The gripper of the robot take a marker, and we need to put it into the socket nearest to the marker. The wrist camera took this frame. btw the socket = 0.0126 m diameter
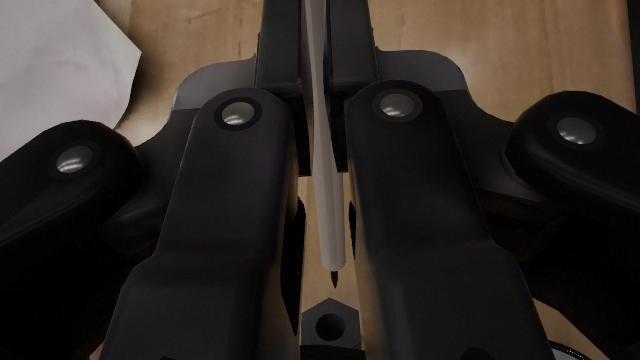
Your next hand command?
Move the marker 4 mm to the left and 2 mm away from the viewer. Then push it straight in.
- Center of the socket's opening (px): (330, 327)
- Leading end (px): (335, 287)
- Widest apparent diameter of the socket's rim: 30 px
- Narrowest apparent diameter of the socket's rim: 28 px
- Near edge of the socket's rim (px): (331, 341)
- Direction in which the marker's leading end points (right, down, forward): [0.06, 0.73, 0.68]
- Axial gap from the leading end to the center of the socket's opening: 33 mm
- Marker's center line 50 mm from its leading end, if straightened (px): (325, 190)
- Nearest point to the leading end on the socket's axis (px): (324, 283)
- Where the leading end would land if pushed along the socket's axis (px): (339, 330)
